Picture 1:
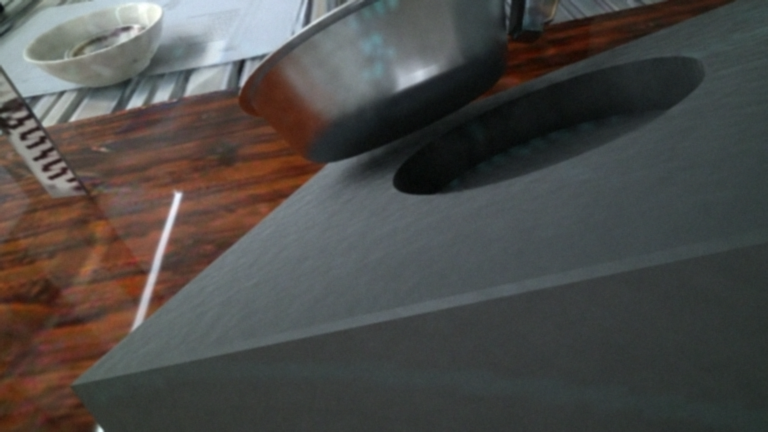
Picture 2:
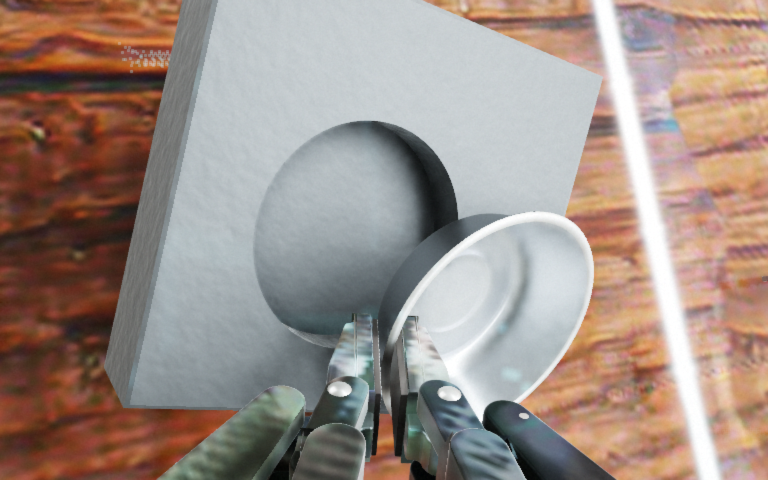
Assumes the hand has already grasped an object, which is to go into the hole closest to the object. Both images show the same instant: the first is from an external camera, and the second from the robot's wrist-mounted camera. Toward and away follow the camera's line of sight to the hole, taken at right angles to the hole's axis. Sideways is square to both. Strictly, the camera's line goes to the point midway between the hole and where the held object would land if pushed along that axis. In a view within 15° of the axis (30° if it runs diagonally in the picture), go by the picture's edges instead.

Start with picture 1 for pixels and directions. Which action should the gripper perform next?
Tilt the object's rear end 2° right and 15° towards the camera, pivoting on its leading end. Shift the object 27.4 mm right and 18.8 mm towards the camera. Then push it straight in.
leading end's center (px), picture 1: (408, 124)
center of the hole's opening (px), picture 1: (531, 121)
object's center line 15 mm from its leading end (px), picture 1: (385, 72)
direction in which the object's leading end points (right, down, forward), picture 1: [0.41, 0.91, 0.02]
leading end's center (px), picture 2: (452, 293)
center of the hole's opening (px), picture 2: (364, 238)
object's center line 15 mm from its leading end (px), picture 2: (481, 320)
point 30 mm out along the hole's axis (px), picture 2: (420, 262)
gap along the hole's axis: 7.6 mm
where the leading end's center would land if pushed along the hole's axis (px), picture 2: (438, 287)
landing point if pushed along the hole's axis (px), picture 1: (420, 150)
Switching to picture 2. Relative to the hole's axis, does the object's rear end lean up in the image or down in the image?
down
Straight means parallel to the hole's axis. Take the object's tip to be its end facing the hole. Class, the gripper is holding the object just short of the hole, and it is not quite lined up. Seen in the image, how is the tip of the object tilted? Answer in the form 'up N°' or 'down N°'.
up 13°
